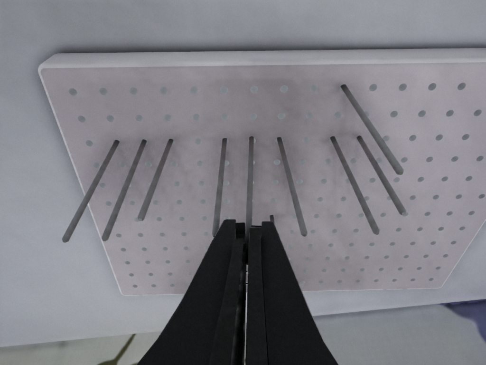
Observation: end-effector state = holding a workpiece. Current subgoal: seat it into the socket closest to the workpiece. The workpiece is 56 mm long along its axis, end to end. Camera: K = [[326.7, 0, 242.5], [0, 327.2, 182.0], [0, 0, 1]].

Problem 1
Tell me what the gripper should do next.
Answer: Tilt the workpiece's back end 3° right, pivoting on its leading end. Move the workpiece 1.6 mm to the far side. Then push it straight in.
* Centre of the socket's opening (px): (252, 140)
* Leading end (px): (251, 137)
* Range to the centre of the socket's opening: 12.1 cm
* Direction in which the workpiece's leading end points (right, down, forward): [0.04, -0.63, 0.77]

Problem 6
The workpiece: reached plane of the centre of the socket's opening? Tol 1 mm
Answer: Yes
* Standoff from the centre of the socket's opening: 0.4 mm
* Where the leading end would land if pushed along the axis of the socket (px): (251, 136)
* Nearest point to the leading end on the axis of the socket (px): (252, 141)
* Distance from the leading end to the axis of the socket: 1.6 mm
